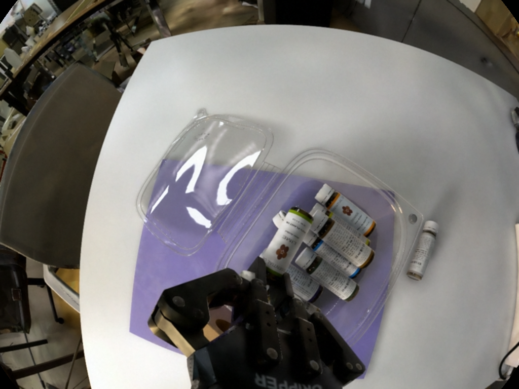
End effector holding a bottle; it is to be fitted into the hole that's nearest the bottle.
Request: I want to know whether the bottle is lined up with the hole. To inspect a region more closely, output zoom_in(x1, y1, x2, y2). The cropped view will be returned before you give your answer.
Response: zoom_in(150, 159, 380, 389)
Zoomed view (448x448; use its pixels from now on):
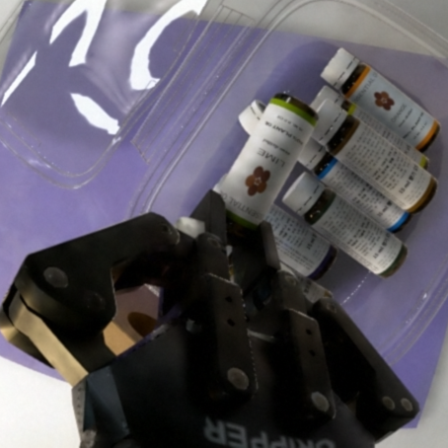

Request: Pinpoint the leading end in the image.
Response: (220, 238)

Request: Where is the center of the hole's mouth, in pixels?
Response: (153, 330)

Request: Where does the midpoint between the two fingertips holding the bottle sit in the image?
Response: (227, 222)

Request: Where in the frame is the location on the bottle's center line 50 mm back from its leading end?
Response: (277, 142)

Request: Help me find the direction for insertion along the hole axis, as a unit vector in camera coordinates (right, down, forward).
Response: [-0.53, 0.82, -0.20]

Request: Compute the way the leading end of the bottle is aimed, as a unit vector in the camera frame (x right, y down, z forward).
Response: [-0.51, 0.84, -0.18]

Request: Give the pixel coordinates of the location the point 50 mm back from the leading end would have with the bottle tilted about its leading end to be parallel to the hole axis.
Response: (279, 144)

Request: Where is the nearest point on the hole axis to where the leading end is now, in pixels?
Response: (217, 236)

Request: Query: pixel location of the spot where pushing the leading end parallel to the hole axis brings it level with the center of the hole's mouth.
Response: (157, 330)

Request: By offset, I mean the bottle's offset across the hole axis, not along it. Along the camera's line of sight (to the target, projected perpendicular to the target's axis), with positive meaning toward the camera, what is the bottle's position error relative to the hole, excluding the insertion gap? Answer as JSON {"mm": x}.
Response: {"mm": -2.6}

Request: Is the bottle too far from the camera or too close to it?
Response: Too far from the camera, by 2.6 mm.

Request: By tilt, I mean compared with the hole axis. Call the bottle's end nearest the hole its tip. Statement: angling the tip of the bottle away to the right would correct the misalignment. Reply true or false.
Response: false

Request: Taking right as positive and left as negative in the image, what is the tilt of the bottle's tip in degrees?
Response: 2°
